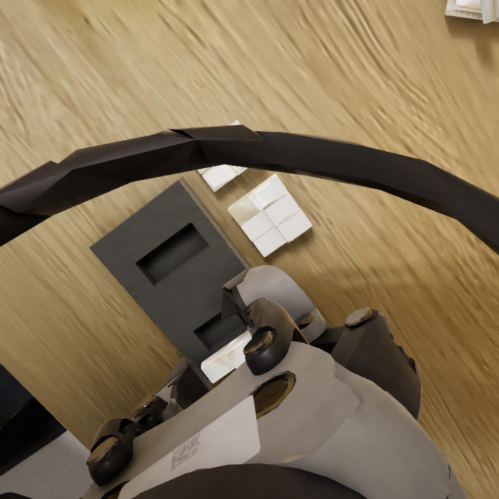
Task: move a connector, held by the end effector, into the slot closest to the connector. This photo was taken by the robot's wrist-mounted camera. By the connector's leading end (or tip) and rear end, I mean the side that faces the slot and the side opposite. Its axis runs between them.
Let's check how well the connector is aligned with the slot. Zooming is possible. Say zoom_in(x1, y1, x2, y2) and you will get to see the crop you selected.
zoom_in(180, 230, 360, 410)
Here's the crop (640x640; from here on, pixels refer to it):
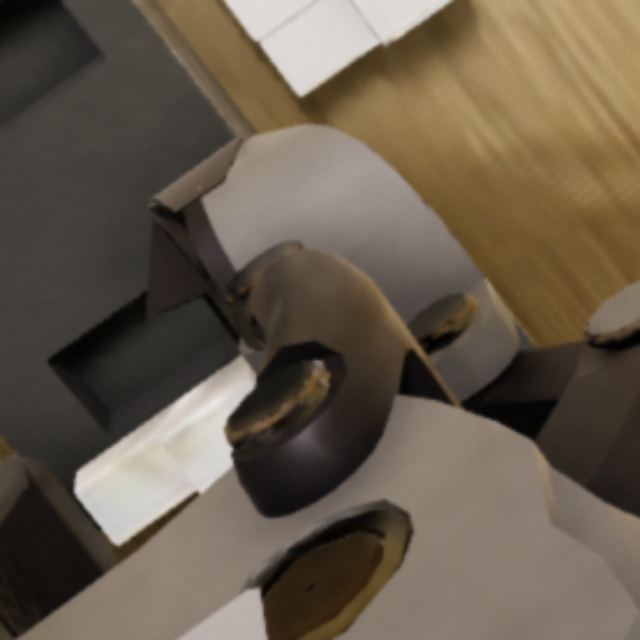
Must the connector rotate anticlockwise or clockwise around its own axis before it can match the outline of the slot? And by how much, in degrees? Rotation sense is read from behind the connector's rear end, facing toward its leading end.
1 deg anticlockwise
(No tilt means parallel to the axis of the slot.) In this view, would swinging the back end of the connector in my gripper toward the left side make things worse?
No
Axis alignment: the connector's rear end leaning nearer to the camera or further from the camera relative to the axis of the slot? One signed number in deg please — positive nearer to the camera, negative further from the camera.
7
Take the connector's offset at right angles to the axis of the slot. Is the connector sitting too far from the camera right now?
Yes
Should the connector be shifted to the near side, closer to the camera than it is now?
Yes
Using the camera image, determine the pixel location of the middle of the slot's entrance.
x=172, y=334
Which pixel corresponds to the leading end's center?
x=180, y=439
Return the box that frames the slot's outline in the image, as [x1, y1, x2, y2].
[45, 226, 301, 437]
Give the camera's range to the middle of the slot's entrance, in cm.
19.0 cm
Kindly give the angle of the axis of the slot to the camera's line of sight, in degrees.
25
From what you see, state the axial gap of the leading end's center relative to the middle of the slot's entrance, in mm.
5.6
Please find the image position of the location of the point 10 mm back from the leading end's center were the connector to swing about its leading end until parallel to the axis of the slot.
x=179, y=482
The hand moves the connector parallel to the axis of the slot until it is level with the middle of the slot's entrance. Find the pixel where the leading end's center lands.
x=181, y=417
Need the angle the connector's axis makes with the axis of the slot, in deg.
8
